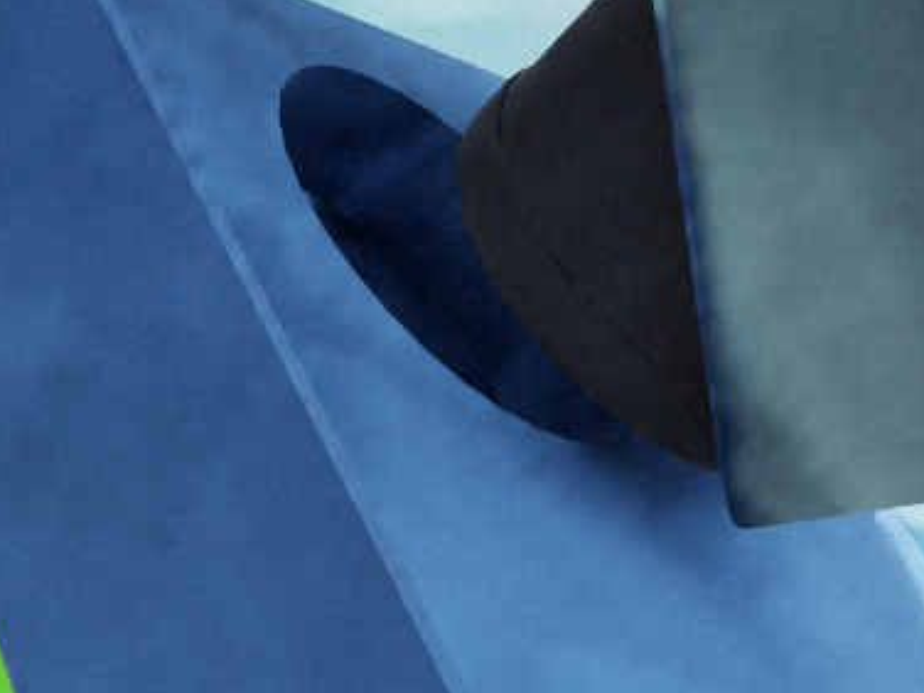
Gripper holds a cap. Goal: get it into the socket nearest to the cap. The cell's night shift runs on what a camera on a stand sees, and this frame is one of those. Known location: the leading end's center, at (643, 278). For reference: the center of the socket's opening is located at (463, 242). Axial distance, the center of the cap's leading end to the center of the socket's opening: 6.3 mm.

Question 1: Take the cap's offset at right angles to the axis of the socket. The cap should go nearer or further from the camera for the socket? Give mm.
Nearer, 5.3 mm.
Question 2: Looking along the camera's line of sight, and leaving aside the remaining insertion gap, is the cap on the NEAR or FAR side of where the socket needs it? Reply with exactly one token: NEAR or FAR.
FAR
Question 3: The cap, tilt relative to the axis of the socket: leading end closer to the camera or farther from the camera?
farther
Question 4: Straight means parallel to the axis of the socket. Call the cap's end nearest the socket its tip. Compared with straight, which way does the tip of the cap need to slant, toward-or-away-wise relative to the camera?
Toward the camera
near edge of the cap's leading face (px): (555, 368)
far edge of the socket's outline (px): (528, 198)
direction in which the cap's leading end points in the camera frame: [-0.49, 0.60, 0.63]
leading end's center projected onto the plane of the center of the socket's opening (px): (578, 331)
